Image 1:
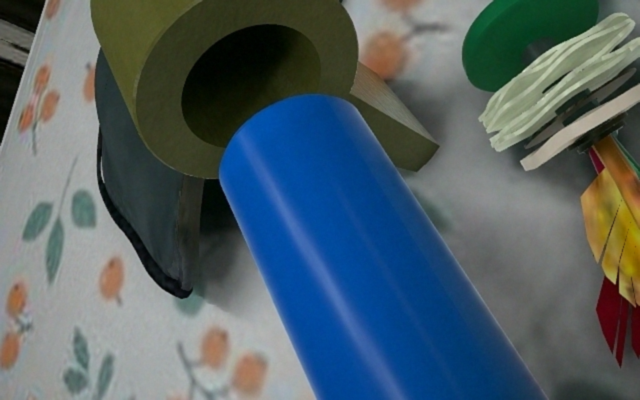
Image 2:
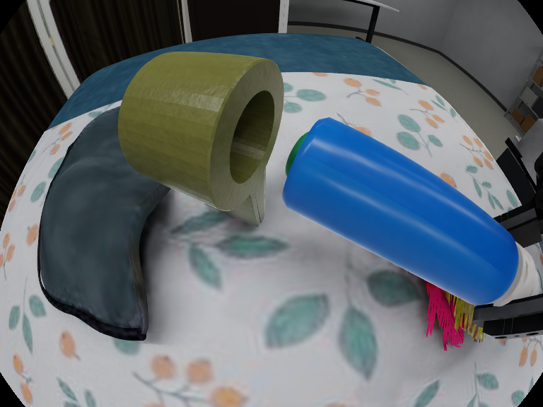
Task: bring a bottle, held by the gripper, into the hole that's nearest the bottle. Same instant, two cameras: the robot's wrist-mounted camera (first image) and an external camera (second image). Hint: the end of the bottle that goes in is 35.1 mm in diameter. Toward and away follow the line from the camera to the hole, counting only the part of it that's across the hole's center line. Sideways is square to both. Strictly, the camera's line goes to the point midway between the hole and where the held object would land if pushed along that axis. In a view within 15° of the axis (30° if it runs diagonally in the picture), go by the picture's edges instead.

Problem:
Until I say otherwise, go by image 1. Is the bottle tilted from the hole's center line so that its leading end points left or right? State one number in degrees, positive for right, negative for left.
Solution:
3
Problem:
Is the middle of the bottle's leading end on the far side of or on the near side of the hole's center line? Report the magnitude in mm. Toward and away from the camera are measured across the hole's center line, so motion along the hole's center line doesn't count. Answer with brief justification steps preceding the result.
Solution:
Image 1: leading end at (288, 146), hole at (253, 90)
Image 2: leading end at (302, 160), hole at (255, 137)
Let g be the gap along the axis, d the offset away from image 1's camera, and s the offset to the right in image 1
s ≈ -0.3 mm
In image 1 it looks 14.6 mm out along the axis: 0.68 g + 0.74 d = 14.6
In image 2 it looks 2.3 mm across the axis (down is positive): 0.93 d - 0.36 s = 2.3
Solving: g = 18.9 mm, d = 2.4 mm
Final answer: 2.4 mm to the far side
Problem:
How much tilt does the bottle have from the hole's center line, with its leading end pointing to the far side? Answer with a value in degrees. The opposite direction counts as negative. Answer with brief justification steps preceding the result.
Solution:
Leading end at (288, 146)
50 mm back along its center line: (392, 335)
If it were straight, that would be at (400, 320)
The difference has a component of 9.9 px to the far side
At about 2.21 px/mm, that's 9.9 / 2.21 = 4.5 mm
Its back end leans asin(4.5 / 50) = 5° that way, so its leading end points to the near side
Final answer: -5
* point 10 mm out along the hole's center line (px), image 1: (270, 115)
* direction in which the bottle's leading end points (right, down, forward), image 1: [-0.41, -0.75, 0.52]
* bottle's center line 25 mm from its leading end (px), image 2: (366, 192)
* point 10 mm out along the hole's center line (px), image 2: (280, 145)
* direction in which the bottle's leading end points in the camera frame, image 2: [-0.87, -0.45, 0.18]
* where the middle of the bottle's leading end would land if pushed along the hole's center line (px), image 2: (253, 144)
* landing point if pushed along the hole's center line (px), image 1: (256, 97)
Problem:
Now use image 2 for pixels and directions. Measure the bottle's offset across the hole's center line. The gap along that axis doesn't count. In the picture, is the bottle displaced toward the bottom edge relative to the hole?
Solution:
Yes
